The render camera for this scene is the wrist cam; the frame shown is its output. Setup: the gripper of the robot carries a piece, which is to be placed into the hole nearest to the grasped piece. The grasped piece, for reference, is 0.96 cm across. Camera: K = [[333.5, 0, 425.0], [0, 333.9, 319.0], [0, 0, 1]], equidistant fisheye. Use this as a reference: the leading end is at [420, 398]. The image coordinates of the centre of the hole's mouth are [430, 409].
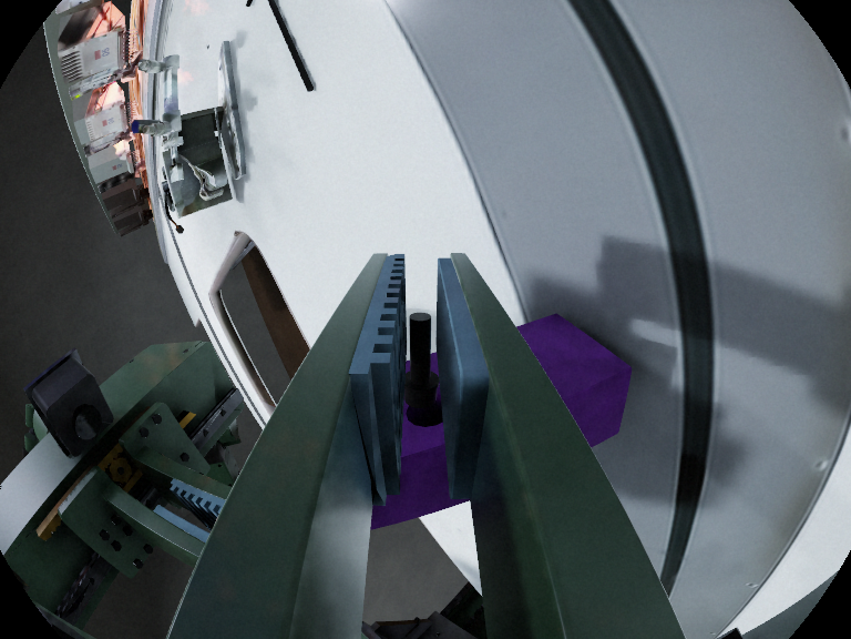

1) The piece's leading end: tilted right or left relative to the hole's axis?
left
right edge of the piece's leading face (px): [436, 397]
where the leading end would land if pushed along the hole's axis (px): [423, 410]
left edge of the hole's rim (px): [406, 415]
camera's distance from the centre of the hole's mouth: 9.0 cm
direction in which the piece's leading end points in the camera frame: [-0.01, 0.92, 0.40]
